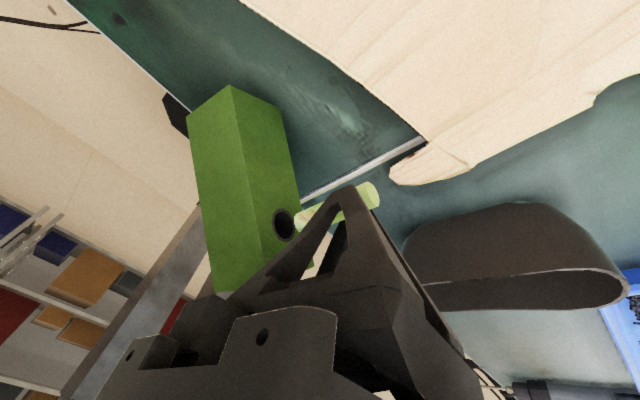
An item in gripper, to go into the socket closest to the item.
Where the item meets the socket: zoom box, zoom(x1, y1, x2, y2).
zoom(230, 170, 330, 270)
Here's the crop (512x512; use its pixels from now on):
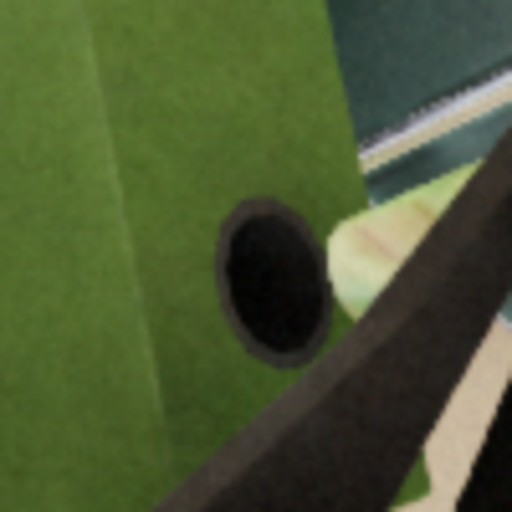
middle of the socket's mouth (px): (276,281)
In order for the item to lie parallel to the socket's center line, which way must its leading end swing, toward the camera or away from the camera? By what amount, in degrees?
away, 0.8 deg
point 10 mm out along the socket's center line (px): (343,263)
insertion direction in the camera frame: [-0.82, 0.26, 0.50]
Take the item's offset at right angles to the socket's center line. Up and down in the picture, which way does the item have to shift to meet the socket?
Up
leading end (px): (359,279)
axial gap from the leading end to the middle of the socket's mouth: 7.3 mm
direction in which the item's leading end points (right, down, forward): [-0.80, 0.37, 0.48]
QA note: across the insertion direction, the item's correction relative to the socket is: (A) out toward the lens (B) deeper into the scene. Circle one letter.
A
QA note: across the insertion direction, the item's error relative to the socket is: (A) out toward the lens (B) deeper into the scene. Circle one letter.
B
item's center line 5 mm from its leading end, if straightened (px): (393,270)
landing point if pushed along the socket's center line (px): (312,292)
